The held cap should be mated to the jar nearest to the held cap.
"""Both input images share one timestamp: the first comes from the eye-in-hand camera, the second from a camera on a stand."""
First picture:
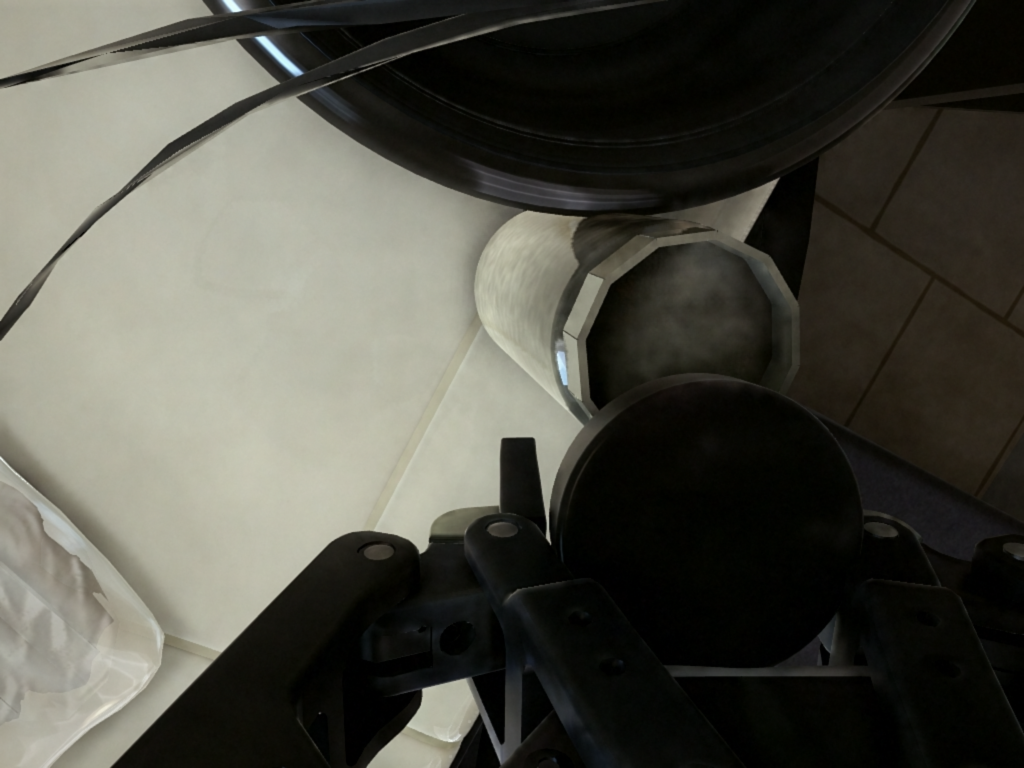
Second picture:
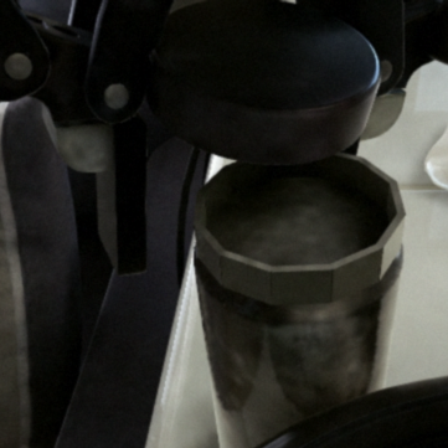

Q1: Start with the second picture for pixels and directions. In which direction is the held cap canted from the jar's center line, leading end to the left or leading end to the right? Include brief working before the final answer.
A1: Leading end at (256, 98)
10 mm back along its center line: (264, 51)
If it were straight, that would be at (254, 50)
The difference has a component of 10.4 px to the right
At about 5.3 px/mm, that's 10.4 / 5.3 = 2.0 mm
Its back end leans asin(2.0 / 10) = 12° that way, so its leading end points to the left
So: Left
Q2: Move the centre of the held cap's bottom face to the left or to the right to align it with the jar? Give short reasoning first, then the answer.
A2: Leading end at (256, 98), jar at (296, 203)
Gap along the axis ≈ 9.6 mm
Pushed straight on, it lands at (257, 140)
Its miss has a component of 36.6 px to the left
Scale that way ≈ 5.11 px/mm
Offset = 36.6 / 5.11 = 7.2 mm
So: Right
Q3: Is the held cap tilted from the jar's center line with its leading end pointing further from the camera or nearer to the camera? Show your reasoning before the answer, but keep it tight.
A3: Leading end at (256, 98)
10 mm back along its center line: (264, 51)
If it were straight, that would be at (254, 50)
The difference has a component of 1.2 px nearer to the camera
At about 2.29 px/mm, that's 1.2 / 2.29 = 0.5 mm
Its back end leans asin(0.5 / 10) = 3° that way, so its leading end points further from the camera
So: Further
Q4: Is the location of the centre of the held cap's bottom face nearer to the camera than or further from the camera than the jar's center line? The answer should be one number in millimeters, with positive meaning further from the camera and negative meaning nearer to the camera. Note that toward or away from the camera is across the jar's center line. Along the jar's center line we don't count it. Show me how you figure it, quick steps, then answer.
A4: The second picture: leading end at (256, 98), jar at (296, 203)
The first picture: leading end at (692, 516), jar at (692, 352)
Let g be the gap along the axis, d the offset away from the second picture's camera, and s the offset to the right in the second picture
s ≈ -7.2 mm
In the second picture it looks 21.1 mm out along the axis: 0.8 g + 0.59 d + 0.02 s = 21.1
In the first picture it looks 22.5 mm across the axis (down is positive): 1.0 d + 0.03 s = 22.5
Solving: g = 9.8 mm, d = 22.7 mm
So: +22.7
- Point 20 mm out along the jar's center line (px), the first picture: (754, 383)
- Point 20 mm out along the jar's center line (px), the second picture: (296, 104)
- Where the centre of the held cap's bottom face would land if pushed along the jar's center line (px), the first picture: (667, 493)
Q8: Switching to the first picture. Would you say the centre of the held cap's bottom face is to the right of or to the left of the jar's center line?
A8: Left
